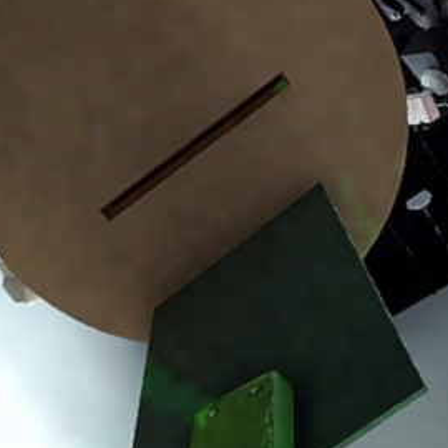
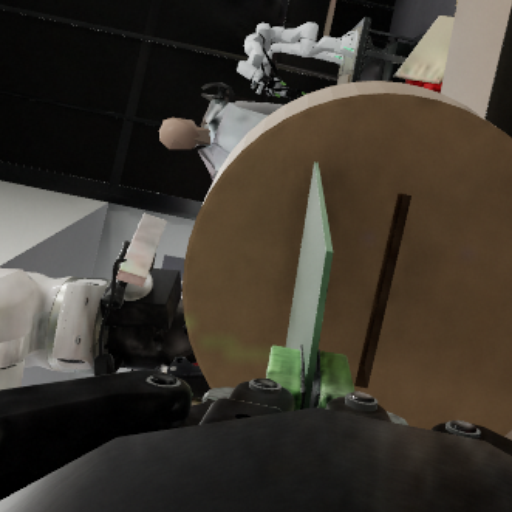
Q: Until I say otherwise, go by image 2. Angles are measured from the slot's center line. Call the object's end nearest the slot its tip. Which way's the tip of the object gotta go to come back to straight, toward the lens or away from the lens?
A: Toward

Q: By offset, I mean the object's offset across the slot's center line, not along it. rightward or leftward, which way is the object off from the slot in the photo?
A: leftward

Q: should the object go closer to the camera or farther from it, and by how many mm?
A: farther from the camera, 21.9 mm

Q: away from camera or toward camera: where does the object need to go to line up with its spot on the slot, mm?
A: away from camera, 21.9 mm

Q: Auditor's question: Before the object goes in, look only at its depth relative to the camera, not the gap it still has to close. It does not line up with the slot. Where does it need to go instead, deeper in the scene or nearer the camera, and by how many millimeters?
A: Deeper in the scene, 21.9 mm

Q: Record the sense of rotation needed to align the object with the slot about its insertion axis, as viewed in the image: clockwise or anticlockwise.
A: clockwise

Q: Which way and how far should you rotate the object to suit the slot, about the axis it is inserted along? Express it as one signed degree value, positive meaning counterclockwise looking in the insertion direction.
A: -3°

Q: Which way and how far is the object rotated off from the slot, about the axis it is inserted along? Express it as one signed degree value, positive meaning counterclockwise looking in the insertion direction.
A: +3°
